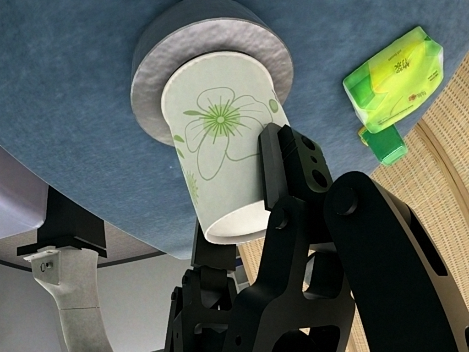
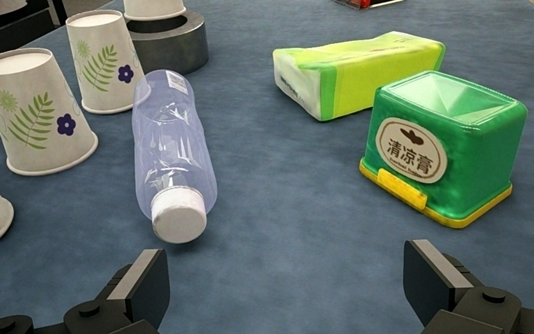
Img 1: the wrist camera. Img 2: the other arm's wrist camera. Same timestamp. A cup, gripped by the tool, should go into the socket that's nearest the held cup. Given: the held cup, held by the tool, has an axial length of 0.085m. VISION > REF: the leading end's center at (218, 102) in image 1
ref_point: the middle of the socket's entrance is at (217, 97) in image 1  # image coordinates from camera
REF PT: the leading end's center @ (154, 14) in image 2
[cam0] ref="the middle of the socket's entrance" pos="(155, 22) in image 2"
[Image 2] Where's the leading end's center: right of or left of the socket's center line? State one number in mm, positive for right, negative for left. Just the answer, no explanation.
0.8
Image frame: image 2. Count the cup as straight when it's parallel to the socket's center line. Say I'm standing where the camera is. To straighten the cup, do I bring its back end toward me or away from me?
Toward
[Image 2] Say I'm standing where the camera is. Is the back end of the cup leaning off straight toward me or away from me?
Away
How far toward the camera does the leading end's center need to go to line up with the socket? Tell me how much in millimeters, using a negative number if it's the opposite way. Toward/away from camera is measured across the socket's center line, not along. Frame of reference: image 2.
3.9
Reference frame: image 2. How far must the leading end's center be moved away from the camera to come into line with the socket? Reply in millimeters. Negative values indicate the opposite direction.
-3.9
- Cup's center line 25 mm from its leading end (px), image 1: (227, 128)
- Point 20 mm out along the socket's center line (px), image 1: (224, 117)
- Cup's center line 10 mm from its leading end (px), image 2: (153, 5)
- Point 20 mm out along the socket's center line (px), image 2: (152, 5)
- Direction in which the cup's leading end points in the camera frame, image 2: [0.05, 0.84, 0.54]
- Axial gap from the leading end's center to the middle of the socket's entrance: 9.4 mm
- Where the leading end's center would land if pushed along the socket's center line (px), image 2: (156, 21)
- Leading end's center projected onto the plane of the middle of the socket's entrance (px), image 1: (215, 93)
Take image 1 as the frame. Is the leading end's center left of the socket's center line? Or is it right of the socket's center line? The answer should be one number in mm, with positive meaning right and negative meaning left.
-0.5
